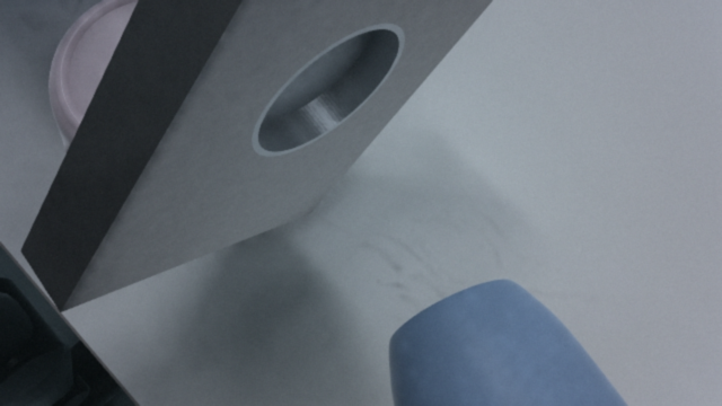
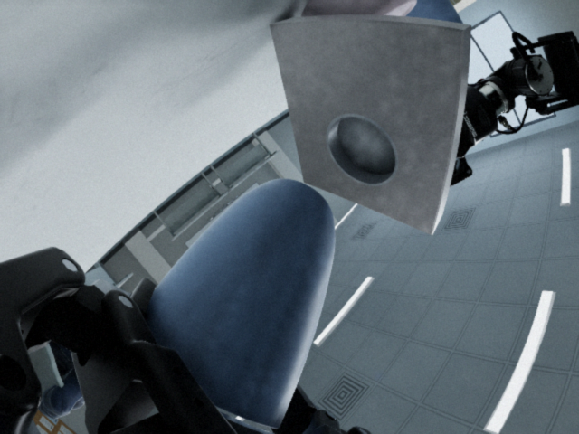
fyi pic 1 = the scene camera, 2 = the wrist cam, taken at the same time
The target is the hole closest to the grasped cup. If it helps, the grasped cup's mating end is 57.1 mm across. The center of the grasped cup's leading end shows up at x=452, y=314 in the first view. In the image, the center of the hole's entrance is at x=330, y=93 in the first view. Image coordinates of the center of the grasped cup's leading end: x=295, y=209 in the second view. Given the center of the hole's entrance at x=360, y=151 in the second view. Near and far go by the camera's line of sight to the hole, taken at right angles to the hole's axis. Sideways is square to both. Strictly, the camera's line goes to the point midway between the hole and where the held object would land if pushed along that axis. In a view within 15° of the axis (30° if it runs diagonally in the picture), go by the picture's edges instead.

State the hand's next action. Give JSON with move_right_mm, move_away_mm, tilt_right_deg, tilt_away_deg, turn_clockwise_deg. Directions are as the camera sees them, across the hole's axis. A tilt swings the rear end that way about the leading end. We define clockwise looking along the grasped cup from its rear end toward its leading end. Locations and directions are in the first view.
{"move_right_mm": 14.9, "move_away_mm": -2.3, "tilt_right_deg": 11, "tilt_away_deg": 14, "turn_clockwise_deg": 0}
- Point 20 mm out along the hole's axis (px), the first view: x=364, y=135
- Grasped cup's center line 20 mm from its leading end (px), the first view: x=480, y=369
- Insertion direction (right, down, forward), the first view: [-0.61, -0.77, 0.22]
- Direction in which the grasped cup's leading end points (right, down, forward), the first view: [-0.39, -0.81, 0.43]
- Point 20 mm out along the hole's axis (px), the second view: x=347, y=164
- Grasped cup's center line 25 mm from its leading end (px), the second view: x=277, y=241
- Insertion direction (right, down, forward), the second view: [0.64, -0.63, 0.44]
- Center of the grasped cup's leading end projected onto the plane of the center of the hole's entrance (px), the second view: x=367, y=139
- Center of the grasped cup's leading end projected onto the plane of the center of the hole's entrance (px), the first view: x=299, y=121
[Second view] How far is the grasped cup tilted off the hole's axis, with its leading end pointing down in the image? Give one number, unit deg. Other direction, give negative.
-13
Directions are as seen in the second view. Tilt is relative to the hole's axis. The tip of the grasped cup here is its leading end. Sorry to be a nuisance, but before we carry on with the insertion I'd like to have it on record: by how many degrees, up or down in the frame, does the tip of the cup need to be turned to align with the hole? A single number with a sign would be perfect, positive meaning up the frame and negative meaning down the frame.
-13°
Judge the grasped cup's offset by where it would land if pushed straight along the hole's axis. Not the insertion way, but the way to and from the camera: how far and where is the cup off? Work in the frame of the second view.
14.7 mm too close to the camera
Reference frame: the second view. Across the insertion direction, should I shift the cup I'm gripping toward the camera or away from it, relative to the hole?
I should shift it away from the camera.
